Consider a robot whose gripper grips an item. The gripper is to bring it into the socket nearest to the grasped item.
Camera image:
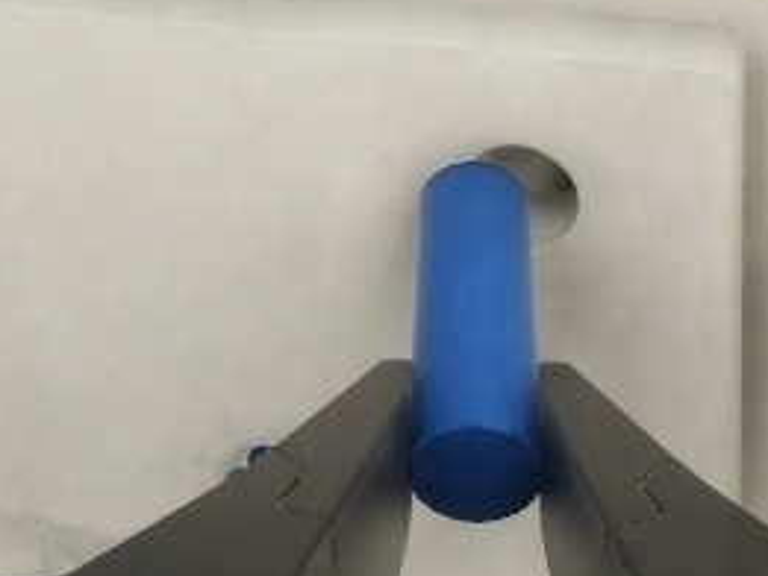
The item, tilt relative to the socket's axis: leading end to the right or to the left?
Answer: Left
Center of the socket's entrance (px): (520, 196)
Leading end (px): (473, 205)
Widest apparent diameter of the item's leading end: 112 px
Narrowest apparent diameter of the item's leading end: 90 px
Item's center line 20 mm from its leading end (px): (474, 301)
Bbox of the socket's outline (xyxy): [464, 146, 577, 246]
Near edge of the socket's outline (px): (540, 152)
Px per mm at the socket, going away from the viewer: 5.7
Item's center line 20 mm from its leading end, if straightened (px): (434, 290)
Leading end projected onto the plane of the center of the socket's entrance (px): (481, 188)
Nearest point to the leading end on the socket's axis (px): (513, 213)
